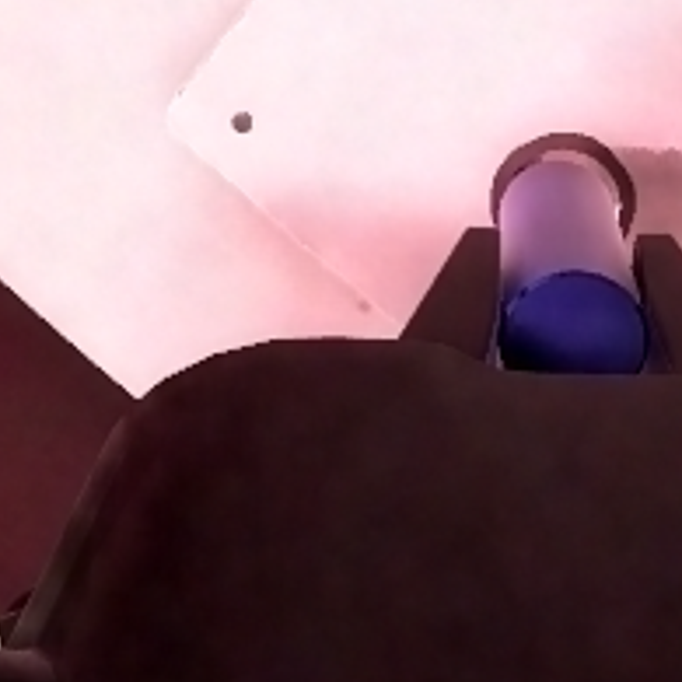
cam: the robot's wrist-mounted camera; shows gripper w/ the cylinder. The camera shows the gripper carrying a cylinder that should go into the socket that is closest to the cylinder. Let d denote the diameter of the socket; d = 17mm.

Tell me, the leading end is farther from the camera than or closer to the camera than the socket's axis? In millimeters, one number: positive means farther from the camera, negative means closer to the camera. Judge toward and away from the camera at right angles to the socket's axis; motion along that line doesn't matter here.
-3
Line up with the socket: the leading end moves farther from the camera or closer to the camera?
farther
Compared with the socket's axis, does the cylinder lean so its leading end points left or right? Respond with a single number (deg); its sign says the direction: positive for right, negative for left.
-4.7
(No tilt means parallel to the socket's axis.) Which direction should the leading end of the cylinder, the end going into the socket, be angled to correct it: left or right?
right
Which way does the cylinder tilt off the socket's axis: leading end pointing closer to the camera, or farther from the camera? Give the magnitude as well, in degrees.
farther, 4.8°
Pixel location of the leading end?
(556, 214)
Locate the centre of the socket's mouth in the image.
(562, 204)
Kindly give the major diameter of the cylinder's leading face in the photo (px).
114 px
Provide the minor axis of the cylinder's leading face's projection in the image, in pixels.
109 px
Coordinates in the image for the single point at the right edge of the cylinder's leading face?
(612, 223)
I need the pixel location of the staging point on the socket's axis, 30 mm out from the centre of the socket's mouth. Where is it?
(549, 280)
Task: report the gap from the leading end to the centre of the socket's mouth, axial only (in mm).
12 mm
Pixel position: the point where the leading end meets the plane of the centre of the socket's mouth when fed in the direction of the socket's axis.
(561, 187)
